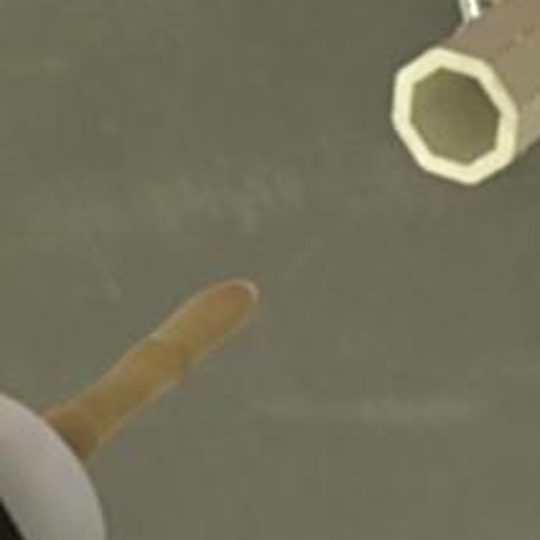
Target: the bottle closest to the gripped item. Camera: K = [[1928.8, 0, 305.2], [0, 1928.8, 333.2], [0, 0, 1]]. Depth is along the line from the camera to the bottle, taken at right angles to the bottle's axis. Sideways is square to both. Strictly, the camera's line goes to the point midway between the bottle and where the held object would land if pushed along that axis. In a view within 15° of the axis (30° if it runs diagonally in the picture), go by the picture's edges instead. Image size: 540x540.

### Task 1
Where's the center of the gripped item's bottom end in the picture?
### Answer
x=242, y=290
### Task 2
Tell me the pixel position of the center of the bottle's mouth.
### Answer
x=454, y=116
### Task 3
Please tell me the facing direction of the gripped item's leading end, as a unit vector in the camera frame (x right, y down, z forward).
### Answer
[0.50, -0.46, 0.74]
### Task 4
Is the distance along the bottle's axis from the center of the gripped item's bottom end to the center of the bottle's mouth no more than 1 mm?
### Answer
no
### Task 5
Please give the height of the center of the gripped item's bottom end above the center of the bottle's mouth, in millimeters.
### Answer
26 mm
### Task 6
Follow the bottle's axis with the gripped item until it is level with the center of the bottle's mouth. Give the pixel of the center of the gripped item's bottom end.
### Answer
x=420, y=149
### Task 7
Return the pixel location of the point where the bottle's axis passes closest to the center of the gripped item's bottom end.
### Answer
x=277, y=256
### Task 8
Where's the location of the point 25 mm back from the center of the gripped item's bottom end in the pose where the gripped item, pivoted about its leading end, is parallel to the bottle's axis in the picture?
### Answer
x=16, y=470
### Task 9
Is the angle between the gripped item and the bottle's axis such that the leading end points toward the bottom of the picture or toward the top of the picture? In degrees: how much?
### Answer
up, 1°
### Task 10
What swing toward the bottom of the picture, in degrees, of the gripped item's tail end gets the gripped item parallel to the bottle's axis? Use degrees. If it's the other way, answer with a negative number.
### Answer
-1
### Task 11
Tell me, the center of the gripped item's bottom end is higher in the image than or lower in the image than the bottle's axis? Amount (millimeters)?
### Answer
0 mm
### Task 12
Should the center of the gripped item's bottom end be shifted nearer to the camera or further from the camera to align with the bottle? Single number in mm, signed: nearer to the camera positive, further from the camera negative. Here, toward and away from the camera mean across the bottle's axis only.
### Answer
+5
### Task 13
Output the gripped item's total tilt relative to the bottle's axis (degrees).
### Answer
1°
